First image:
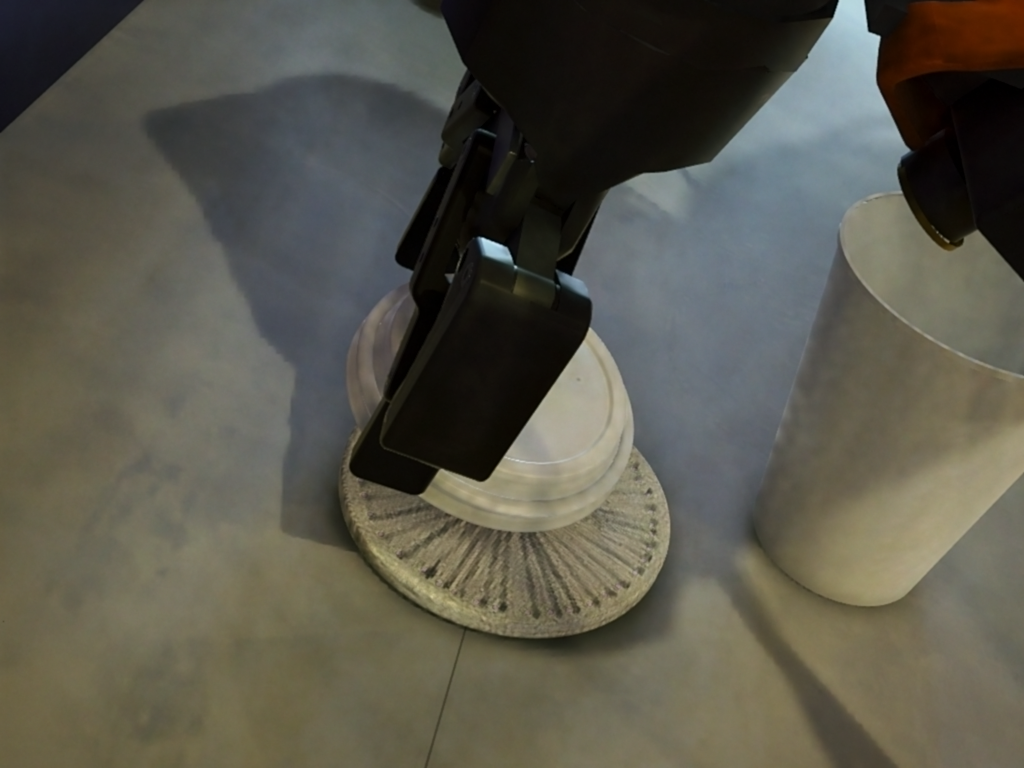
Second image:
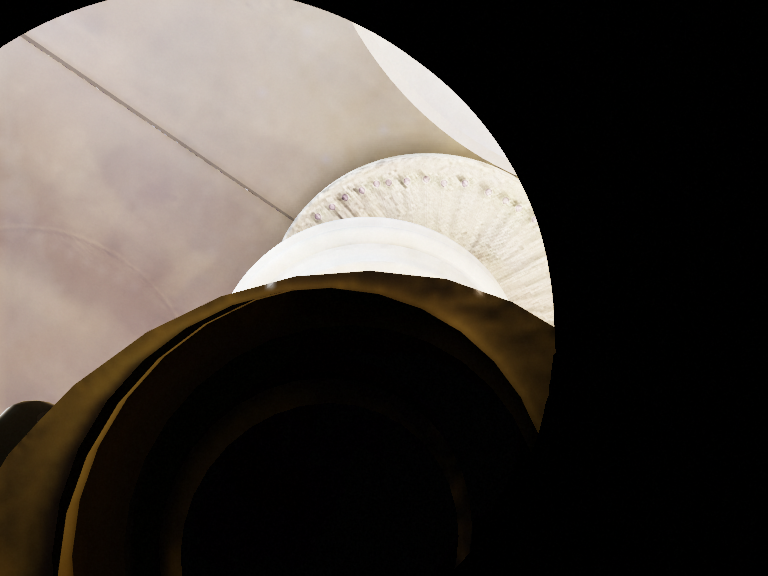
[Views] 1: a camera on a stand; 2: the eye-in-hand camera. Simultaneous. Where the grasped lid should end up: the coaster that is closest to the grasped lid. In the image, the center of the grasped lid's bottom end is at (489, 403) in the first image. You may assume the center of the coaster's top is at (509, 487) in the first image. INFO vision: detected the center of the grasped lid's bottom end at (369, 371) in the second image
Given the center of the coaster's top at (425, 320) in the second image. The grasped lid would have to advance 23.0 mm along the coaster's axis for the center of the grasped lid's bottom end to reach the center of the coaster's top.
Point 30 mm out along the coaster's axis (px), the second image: (417, 366)
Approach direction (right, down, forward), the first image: [-0.24, 0.73, 0.64]
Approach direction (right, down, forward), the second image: [0.14, -0.37, 0.92]
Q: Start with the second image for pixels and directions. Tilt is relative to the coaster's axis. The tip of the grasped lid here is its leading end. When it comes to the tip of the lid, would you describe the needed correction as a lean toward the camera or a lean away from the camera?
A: Toward
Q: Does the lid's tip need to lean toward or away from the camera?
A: It needs to lean toward the camera.
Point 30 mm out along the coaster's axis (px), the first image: (533, 417)
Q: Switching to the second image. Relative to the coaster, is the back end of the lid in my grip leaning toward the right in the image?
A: Yes
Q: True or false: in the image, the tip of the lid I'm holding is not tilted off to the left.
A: False
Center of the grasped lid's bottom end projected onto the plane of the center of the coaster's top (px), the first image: (473, 456)
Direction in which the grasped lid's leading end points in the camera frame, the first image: [-0.39, 0.60, 0.70]
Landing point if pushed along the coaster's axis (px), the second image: (380, 336)
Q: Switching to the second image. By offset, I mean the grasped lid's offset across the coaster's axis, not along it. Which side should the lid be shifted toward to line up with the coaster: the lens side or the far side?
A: the lens side
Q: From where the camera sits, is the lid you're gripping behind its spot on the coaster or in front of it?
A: Behind
